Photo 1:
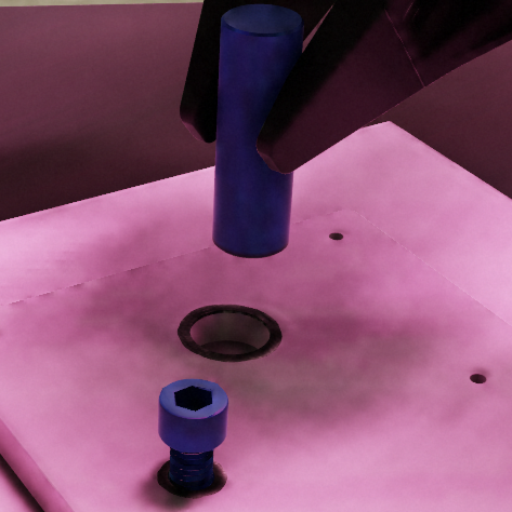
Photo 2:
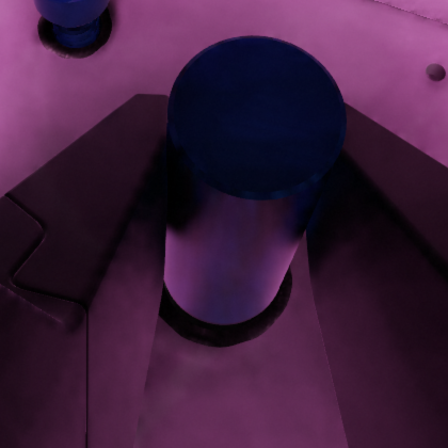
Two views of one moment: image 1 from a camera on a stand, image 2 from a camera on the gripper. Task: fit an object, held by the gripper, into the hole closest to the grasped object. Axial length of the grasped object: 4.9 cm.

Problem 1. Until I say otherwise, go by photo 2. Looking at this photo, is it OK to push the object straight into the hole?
Not yet. Shift the object 5 mm away from the camera. Then guide it straight in.
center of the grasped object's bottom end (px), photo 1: x=250, y=240
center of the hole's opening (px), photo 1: x=230, y=331
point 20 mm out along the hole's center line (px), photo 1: x=233, y=251
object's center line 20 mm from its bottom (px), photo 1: x=255, y=154
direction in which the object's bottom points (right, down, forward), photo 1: [0.00, 0.86, 0.51]
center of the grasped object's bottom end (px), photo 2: x=222, y=264
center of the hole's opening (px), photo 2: x=219, y=274
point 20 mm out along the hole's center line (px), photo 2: x=227, y=233
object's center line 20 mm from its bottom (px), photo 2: x=233, y=216
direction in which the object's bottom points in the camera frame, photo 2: [-0.03, 0.47, 0.88]
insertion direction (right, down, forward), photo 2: [-0.02, 0.48, 0.88]
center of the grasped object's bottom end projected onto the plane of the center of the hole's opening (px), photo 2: x=214, y=304
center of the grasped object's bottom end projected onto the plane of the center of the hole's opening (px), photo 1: x=245, y=324

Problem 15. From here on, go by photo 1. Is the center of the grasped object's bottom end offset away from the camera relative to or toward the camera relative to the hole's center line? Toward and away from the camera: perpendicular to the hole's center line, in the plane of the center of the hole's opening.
away

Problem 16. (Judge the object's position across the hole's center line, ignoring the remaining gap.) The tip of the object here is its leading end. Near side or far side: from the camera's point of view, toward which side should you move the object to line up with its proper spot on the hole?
Near side
